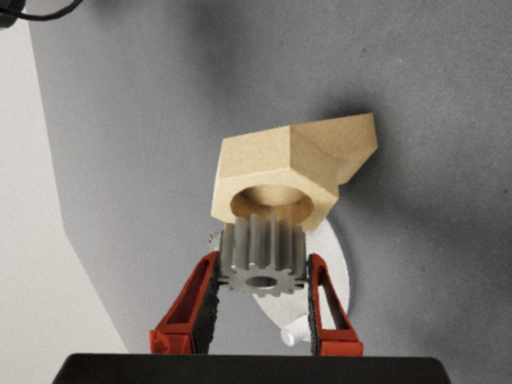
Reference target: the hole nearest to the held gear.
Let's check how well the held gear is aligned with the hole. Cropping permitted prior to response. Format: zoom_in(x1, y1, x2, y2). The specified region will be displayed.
zoom_in(210, 150, 380, 320)
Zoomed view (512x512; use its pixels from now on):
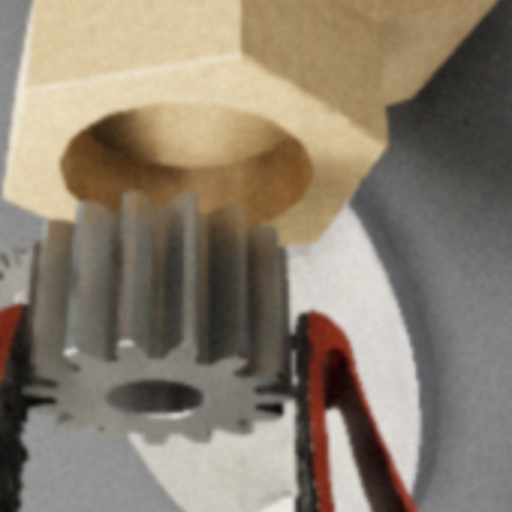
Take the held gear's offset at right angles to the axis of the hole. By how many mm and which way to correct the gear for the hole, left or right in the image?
4 mm right
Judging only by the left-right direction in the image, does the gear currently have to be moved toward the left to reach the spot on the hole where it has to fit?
No
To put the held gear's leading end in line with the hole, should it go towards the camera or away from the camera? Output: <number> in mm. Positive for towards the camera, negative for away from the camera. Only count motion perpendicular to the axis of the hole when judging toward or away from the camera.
4
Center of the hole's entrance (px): x=185, y=175
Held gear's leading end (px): x=159, y=255
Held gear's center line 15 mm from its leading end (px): x=157, y=338
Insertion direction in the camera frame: [0.04, -0.83, 0.56]
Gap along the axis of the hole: 13 mm
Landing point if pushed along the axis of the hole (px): x=162, y=187
